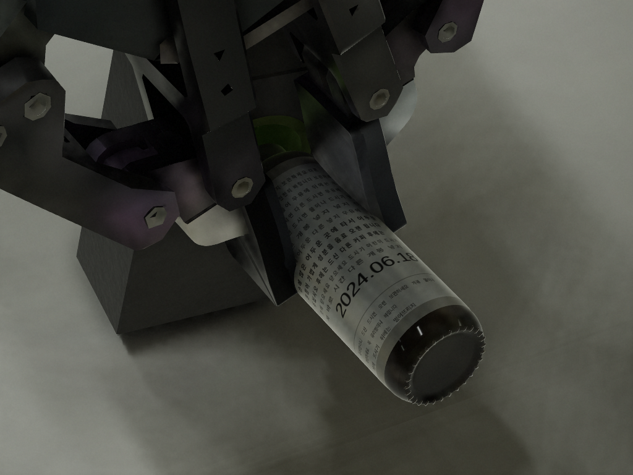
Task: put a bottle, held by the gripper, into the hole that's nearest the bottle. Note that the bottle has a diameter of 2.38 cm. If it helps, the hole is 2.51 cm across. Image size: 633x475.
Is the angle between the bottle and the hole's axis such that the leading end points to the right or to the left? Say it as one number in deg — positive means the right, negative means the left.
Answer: -10
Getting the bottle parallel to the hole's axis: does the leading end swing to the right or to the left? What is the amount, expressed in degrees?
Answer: Right, 10°
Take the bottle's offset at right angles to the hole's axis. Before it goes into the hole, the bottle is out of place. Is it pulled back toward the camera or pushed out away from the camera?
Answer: Pulled back
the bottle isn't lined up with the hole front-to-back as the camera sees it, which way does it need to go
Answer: back, away from the camera
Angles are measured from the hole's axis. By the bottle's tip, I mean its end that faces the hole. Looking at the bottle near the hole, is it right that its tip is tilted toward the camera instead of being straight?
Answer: No
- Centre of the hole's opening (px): (251, 164)
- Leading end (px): (257, 172)
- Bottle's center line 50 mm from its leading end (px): (385, 304)
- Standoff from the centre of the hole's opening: 4 mm
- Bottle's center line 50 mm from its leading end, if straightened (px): (356, 337)
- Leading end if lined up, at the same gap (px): (259, 176)
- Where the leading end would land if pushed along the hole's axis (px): (250, 160)
